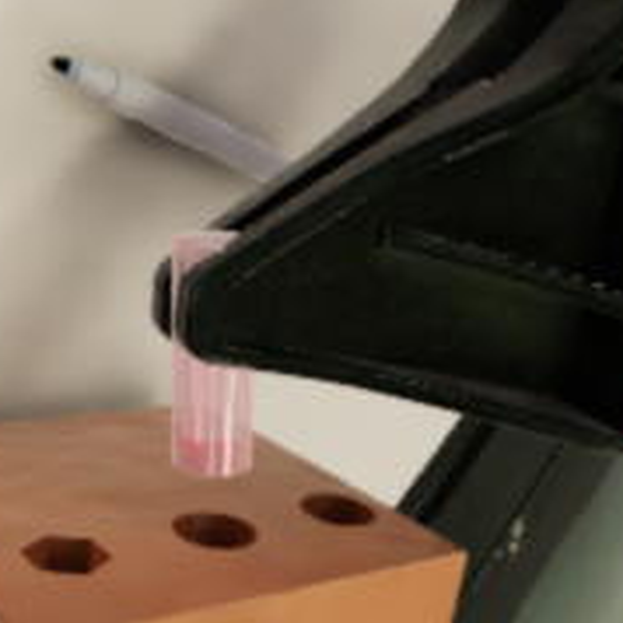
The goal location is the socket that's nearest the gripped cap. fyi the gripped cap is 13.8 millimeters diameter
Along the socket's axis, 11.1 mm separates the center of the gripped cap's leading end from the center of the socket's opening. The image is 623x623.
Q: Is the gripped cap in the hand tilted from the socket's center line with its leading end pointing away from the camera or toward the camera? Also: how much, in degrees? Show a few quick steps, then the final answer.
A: If it were straight, the gripped cap would be seen about 70° from end-on
It's seen about 68° from end-on
Its rear end leans 70 - 68 = 2° toward the camera, so its leading end points away from the camera
So: away, 2 degrees
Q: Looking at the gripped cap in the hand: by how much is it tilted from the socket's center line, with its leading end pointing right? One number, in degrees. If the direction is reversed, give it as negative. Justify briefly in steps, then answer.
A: Leading end at (211, 461)
30 mm back along its center line: (211, 289)
If it were straight, that would be at (226, 289)
The difference has a component of 14.5 px left
At about 6.16 px/mm, that's 14.5 / 6.16 = 2.4 mm
Its rear end leans asin(2.4 / 30) = 5° that way, so its leading end points right
So: +5
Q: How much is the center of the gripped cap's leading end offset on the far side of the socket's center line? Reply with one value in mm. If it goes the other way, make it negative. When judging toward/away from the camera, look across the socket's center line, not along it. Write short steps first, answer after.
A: Leading end at (211, 461), socket at (214, 530)
Gap along the axis ≈ 11.1 mm
Pushed straight in, it lands at (205, 521)
Its miss has a component of 7.6 px away from the camera
Scale that way ≈ 2.27 px/mm
Offset = 7.6 / 2.27 = 3.3 mm
So: +3.3
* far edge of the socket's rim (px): (216, 513)
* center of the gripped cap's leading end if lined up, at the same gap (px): (221, 469)
